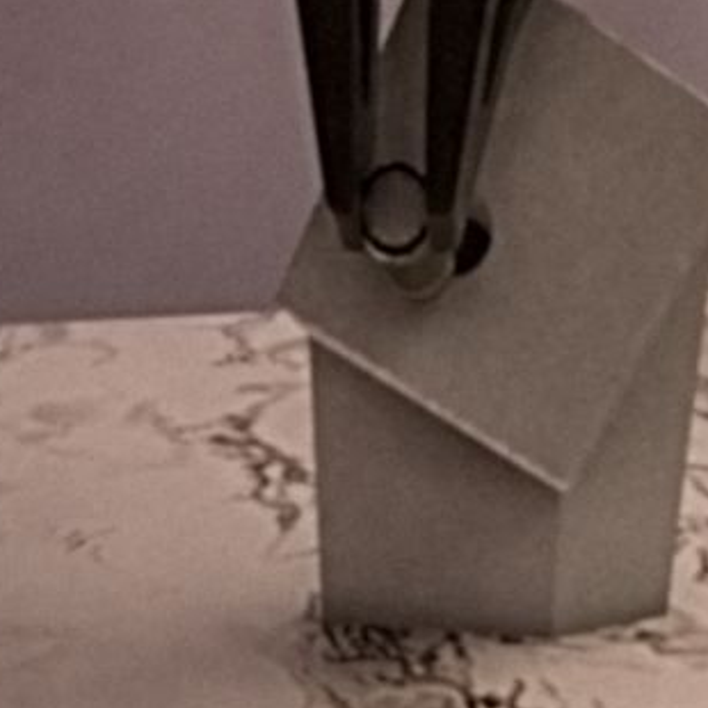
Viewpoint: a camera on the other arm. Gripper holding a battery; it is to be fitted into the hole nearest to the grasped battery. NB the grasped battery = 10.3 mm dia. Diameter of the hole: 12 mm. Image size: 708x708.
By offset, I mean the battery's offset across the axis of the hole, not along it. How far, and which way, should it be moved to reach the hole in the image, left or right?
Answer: 4.8 mm right
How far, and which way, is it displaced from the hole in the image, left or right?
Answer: 4.8 mm left
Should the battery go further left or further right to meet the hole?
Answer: right
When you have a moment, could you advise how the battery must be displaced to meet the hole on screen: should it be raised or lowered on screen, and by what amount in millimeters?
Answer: Raised, 4.7 mm
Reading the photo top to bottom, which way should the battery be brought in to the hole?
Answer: Toward the top
